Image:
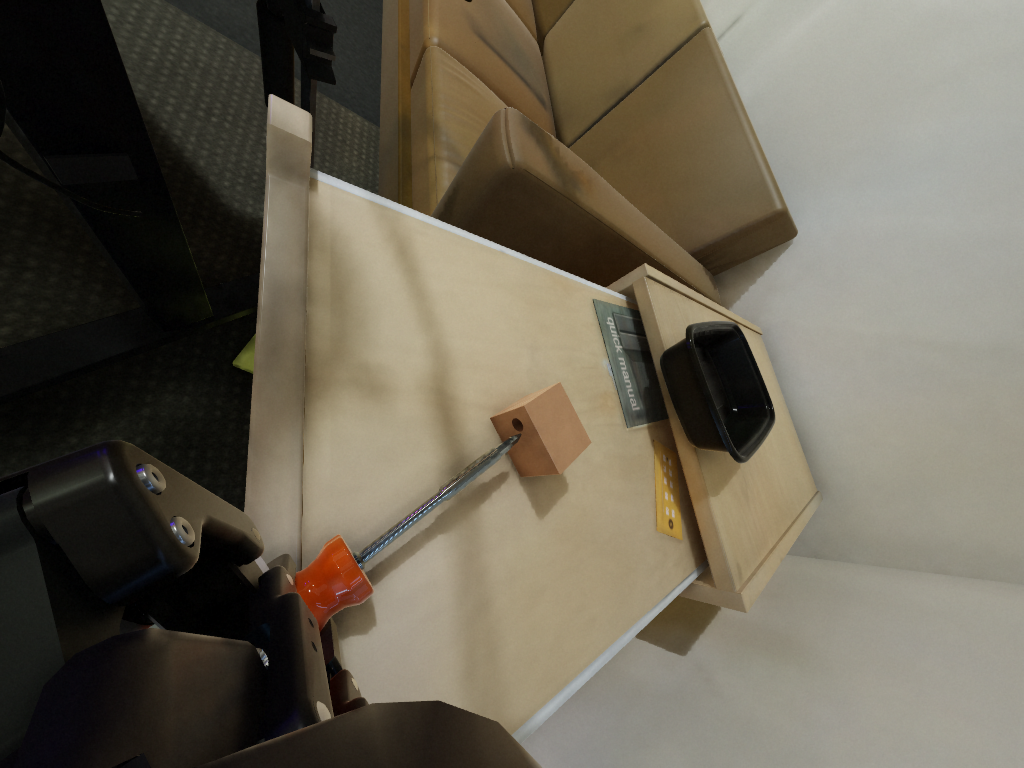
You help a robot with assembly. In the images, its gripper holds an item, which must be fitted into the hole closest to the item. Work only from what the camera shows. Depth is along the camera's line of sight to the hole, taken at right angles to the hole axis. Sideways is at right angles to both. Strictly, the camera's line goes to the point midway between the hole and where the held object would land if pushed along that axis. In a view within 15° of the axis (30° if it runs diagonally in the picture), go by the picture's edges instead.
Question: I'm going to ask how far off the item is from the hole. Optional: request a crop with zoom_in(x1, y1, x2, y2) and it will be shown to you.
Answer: zoom_in(460, 380, 560, 480)
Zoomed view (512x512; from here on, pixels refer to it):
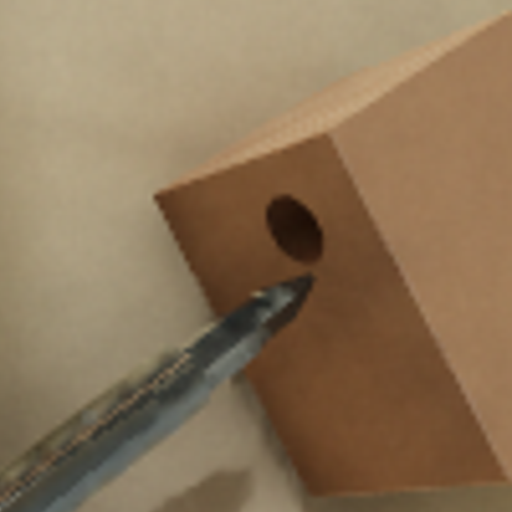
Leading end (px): [311, 277]
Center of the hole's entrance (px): [294, 230]
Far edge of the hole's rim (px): [276, 244]
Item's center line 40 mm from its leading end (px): [68, 467]
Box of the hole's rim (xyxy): [266, 196, 324, 264]
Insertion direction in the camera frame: [0.66, -0.37, 0.66]
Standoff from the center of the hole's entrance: 4.4 mm
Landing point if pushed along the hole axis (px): [333, 261]
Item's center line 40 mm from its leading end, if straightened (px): [76, 453]
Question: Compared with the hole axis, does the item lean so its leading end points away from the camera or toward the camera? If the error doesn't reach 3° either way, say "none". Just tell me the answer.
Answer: Toward
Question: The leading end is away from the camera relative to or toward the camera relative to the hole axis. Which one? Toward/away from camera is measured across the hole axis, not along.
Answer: Toward
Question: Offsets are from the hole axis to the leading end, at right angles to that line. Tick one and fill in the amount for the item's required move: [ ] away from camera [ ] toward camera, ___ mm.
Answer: Away from camera, 2.8 mm
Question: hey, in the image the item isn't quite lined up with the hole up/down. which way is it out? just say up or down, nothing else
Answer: down
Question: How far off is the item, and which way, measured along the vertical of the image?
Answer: 6.1 mm toward the bottom
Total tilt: 6°
